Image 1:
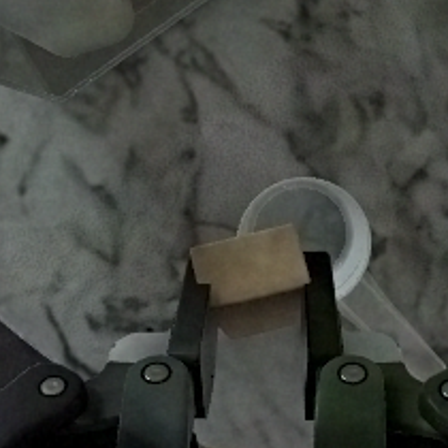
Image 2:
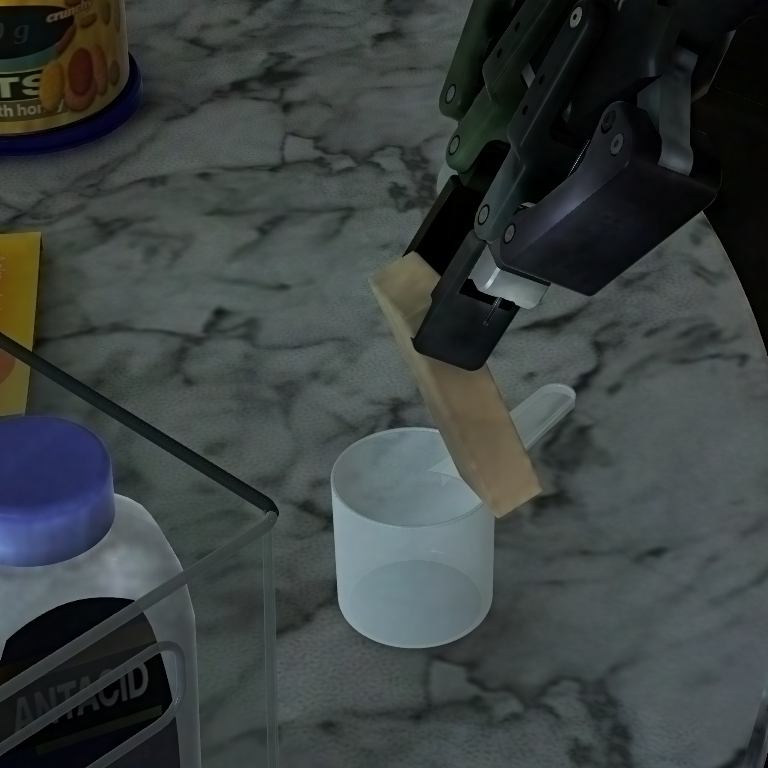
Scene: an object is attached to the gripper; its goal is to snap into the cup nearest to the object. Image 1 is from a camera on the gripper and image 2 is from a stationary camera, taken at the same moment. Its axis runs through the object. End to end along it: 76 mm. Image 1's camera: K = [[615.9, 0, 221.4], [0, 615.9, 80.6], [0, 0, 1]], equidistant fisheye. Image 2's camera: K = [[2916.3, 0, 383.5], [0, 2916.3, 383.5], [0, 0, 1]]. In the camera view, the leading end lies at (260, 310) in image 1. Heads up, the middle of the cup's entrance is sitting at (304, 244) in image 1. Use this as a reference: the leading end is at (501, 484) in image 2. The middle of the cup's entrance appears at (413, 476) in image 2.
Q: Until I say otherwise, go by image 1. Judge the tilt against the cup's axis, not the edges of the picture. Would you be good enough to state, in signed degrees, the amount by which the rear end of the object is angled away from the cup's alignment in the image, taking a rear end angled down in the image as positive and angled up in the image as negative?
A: -20°

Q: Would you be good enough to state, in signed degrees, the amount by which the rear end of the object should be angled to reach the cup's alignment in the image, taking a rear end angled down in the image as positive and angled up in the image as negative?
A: +20°

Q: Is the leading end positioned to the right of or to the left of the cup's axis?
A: Left

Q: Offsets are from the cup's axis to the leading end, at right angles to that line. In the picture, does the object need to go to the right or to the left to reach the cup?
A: It needs to go to the right.

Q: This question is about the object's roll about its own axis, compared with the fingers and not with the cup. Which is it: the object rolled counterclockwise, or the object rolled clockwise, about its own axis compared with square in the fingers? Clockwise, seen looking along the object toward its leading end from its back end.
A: Counterclockwise

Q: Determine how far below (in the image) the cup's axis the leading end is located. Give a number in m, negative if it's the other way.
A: 0.0225

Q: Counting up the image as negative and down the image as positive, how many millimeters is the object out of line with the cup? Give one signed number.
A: +22.5 mm
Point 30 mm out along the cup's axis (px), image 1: (307, 254)
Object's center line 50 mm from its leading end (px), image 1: (254, 286)
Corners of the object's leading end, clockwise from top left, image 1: (220, 298), (290, 281), (301, 323), (230, 340)
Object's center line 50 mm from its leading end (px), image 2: (442, 354)
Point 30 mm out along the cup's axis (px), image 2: (411, 390)
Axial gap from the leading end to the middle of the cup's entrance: 0.0048 m
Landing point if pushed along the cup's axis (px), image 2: (501, 497)
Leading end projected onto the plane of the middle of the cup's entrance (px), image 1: (261, 308)
